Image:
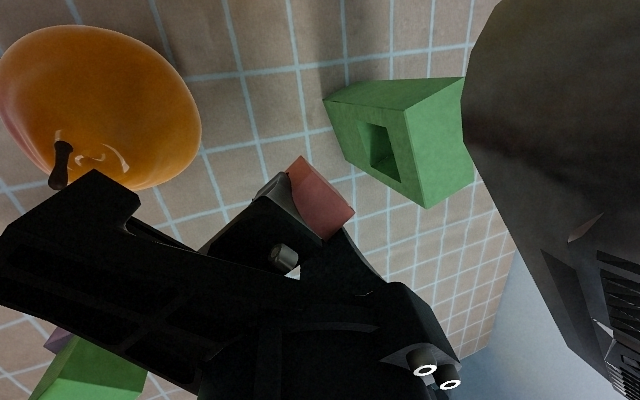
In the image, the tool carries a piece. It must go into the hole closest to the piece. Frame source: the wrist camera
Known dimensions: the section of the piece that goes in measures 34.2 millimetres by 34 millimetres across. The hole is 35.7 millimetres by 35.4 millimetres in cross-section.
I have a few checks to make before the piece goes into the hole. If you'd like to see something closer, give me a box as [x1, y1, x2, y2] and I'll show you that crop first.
[230, 40, 460, 270]
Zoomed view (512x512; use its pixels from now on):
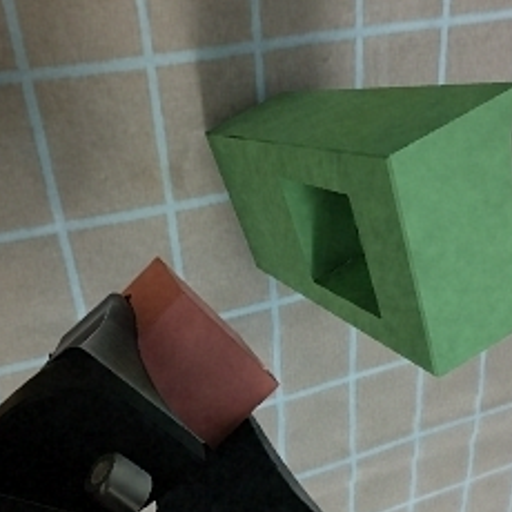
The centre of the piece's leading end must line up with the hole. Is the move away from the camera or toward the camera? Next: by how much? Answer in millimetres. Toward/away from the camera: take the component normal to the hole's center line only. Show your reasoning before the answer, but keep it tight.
Leading end at [216, 316], hole at [327, 245]
Gap along the axis ≈ 37.7 mm
Pushed straight in, it lands at [343, 244]
Its miss has a component of 13.9 px toward the camera
Scale that way ≈ 1.57 px/mm
Offset = 13.9 / 1.57 = 8.9 mm
Answer: Away, 8.9 mm
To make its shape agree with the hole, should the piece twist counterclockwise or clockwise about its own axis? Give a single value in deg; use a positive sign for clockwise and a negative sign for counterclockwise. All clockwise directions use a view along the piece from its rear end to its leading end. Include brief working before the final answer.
Across its leading end, its midline runs from [169, 270] to [258, 357]
Matched to the hole, that would run from [170, 271] to [257, 355]
So it's rolled about 4° counterclockwise
Answer: 4
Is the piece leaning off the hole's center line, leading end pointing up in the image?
Yes
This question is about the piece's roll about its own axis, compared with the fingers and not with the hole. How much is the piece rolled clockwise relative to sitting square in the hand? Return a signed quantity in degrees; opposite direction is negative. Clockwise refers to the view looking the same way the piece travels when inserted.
-3
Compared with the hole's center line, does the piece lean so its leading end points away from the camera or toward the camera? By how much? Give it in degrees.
Toward, 12°
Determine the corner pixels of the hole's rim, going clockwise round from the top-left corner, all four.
[278, 176], [348, 194], [382, 320], [313, 282]
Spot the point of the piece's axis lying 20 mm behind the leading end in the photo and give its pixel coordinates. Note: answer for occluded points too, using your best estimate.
[160, 371]
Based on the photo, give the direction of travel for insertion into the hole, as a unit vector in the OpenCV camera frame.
[0.86, -0.50, 0.10]
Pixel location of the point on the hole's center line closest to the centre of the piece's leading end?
[208, 313]
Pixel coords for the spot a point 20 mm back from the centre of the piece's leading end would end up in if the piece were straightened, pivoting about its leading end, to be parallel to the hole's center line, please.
[146, 355]
